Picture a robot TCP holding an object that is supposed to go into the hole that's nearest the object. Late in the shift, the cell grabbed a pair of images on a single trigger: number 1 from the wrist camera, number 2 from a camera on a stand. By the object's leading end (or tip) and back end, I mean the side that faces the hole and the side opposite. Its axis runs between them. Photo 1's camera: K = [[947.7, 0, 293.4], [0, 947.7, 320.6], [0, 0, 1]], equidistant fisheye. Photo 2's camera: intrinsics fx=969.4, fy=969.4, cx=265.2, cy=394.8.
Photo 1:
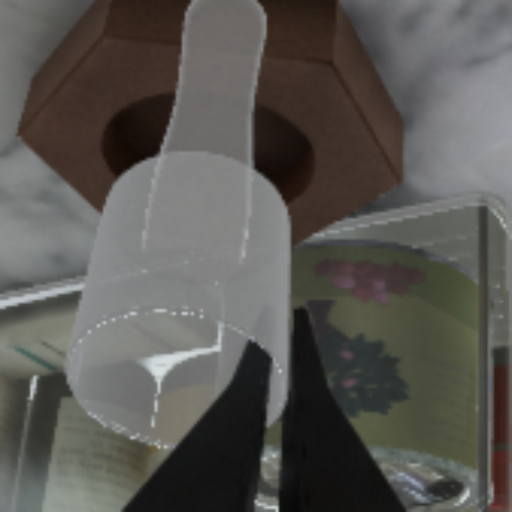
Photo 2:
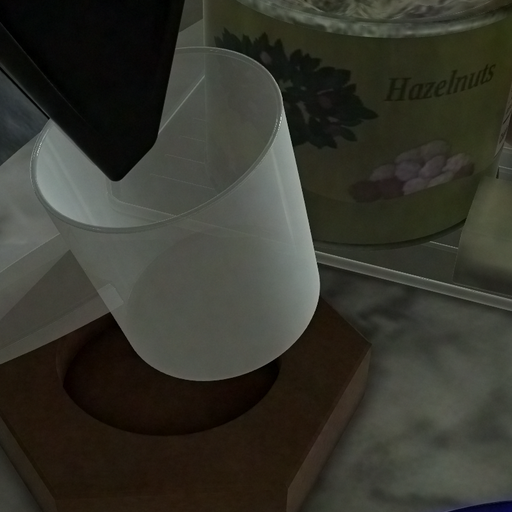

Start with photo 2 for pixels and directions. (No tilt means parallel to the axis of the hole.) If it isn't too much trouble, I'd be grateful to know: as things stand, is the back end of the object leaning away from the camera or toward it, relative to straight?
Toward
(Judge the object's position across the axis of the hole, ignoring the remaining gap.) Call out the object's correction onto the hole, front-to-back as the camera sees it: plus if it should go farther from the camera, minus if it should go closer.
-5.6 mm
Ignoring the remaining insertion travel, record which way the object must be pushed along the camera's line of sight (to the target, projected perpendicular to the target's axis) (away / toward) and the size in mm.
Toward, 5.6 mm
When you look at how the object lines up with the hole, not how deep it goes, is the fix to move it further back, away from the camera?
No
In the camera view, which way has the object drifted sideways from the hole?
To the right
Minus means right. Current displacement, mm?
-11.7 mm
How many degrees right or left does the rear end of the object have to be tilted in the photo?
14° right.
